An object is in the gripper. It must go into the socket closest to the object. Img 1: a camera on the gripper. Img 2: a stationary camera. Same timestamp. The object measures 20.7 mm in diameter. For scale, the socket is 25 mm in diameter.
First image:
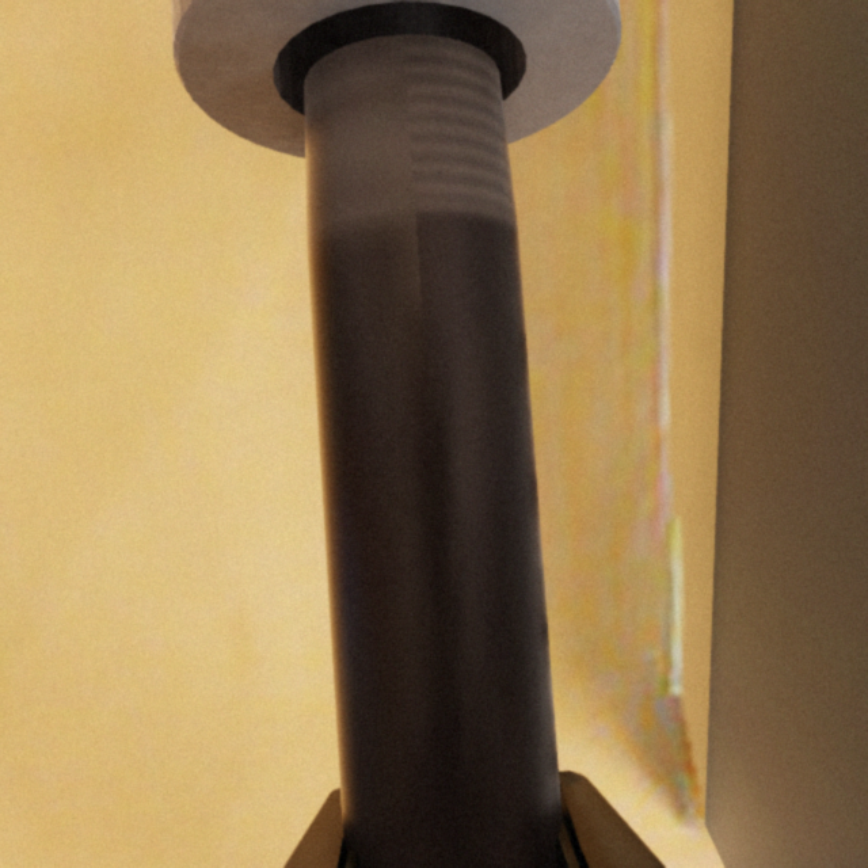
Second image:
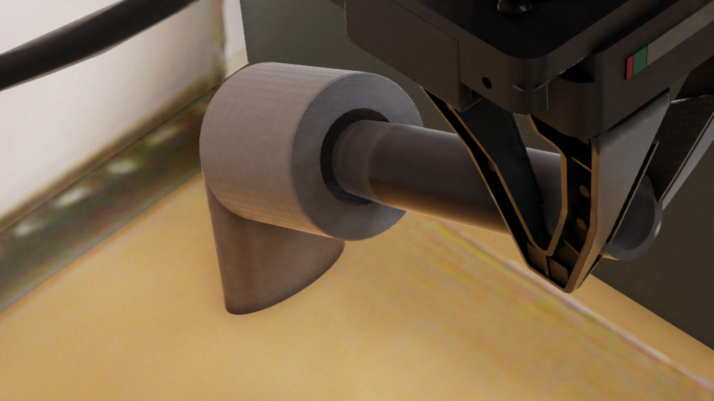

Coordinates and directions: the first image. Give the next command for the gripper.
Tilt the object's tail end 2.3 deg toward the viewer, pivoting on its leading end. Then slide it straight in.
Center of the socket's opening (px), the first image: (400, 77)
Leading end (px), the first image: (402, 85)
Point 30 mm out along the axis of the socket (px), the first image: (421, 375)
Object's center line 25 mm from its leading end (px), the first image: (419, 334)
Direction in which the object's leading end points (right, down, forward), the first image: [-0.07, -1.00, 0.05]
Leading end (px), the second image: (362, 157)
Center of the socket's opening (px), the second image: (360, 157)
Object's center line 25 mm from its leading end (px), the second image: (423, 171)
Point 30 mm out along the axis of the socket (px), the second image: (432, 169)
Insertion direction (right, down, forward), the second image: [-0.58, -0.11, 0.80]
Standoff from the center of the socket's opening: 0.8 mm
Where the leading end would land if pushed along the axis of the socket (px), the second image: (360, 157)
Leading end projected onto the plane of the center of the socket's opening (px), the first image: (401, 77)
